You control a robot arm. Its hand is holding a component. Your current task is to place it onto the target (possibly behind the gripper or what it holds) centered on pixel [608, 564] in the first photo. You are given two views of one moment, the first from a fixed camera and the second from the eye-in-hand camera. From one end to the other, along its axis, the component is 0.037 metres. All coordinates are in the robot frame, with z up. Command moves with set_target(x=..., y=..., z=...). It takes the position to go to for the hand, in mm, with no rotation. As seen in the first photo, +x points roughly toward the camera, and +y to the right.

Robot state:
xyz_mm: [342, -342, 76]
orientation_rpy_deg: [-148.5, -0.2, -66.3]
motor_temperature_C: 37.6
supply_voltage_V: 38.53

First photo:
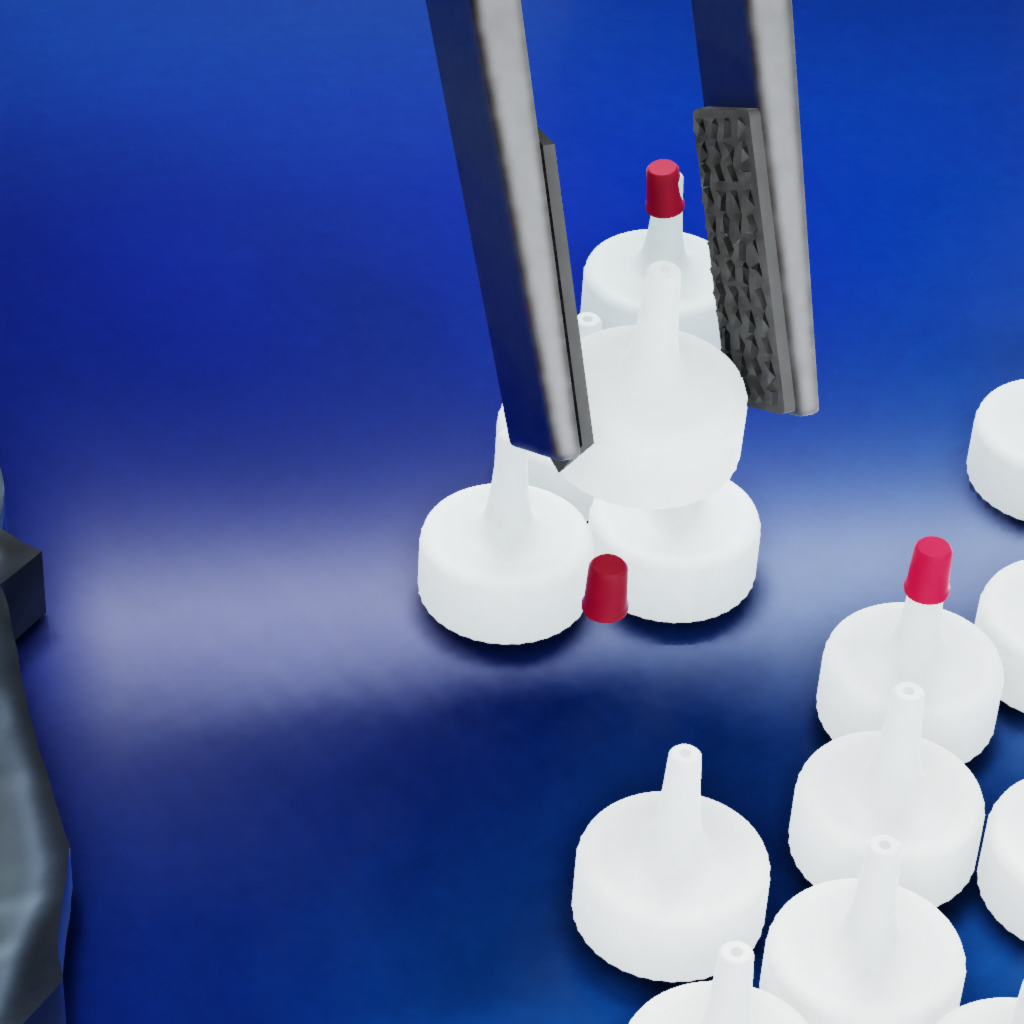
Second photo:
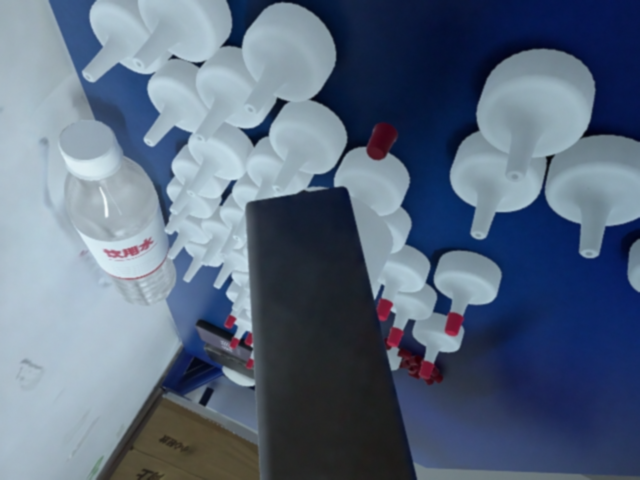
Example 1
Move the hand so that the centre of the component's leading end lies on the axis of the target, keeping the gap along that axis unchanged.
set_target(x=343, y=-346, z=76)
